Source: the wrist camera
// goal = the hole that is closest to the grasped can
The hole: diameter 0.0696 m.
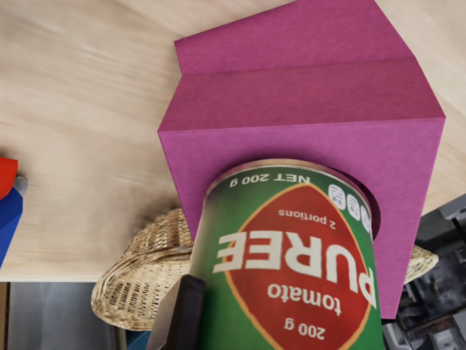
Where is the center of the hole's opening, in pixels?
(294, 224)
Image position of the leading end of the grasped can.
(284, 216)
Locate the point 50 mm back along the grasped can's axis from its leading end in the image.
(275, 342)
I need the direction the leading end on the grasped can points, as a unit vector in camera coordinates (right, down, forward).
[0.15, -0.73, 0.67]
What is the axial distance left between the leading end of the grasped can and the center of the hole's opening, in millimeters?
4.4 mm
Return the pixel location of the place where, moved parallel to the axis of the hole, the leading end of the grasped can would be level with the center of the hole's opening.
(284, 208)
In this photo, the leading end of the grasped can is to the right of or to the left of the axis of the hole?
Left
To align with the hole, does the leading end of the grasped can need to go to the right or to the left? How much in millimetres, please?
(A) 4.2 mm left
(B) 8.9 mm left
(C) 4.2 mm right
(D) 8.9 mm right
C
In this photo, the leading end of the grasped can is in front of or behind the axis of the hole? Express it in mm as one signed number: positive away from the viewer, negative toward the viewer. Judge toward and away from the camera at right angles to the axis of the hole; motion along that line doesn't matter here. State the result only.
-9.4
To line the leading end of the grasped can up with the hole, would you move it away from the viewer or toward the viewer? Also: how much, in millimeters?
Away, 9.4 mm
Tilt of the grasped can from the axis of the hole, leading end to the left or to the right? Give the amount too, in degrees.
Right, 2°
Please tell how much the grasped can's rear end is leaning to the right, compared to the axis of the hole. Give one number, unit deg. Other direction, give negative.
-2
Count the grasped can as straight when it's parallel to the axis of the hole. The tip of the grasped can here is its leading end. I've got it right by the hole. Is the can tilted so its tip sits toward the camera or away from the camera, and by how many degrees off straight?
Tip toward the camera, 5°
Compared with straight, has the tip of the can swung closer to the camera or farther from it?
closer
